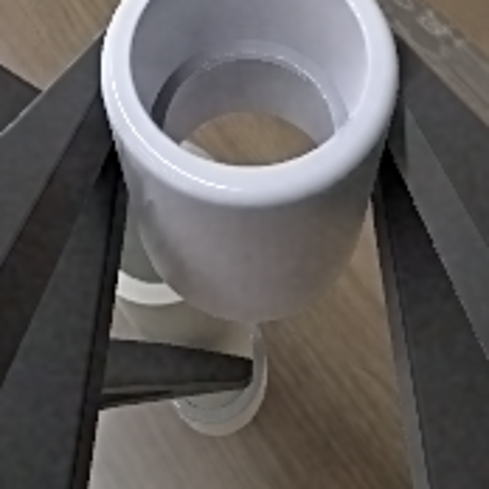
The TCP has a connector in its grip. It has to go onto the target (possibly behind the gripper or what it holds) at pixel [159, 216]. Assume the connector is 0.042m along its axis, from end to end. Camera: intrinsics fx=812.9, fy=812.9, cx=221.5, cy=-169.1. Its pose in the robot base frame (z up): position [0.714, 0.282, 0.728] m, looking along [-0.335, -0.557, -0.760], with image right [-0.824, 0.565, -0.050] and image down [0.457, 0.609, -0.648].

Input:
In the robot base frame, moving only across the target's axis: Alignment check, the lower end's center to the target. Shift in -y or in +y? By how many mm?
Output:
10.3 mm -y
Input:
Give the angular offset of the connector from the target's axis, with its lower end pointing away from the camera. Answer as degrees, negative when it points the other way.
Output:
-4.2
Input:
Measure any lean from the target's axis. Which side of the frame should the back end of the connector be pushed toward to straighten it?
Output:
Left
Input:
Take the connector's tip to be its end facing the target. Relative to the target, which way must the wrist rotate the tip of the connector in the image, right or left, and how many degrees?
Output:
Right, 2.6 degrees
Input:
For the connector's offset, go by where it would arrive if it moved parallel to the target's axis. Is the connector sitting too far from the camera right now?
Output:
No
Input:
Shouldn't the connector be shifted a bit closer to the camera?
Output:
No
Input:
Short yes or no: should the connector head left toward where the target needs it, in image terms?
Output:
Yes
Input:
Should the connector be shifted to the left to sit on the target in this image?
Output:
Yes
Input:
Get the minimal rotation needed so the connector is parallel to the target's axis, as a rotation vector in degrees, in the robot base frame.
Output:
[-3, 4, 0]
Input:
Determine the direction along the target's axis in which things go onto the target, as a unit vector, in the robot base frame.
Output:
[0.00, 0.00, -1.00]
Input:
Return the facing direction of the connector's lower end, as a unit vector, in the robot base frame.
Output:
[0.07, 0.05, -1.00]
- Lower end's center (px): [249, 197]
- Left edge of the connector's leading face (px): [138, 227]
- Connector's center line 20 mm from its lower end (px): [249, 137]
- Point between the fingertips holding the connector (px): [248, 56]
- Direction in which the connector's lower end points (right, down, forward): [0.03, 0.71, 0.71]
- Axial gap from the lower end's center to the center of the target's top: 16.6 mm
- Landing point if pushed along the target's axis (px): [251, 228]
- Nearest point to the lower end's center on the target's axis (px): [147, 184]
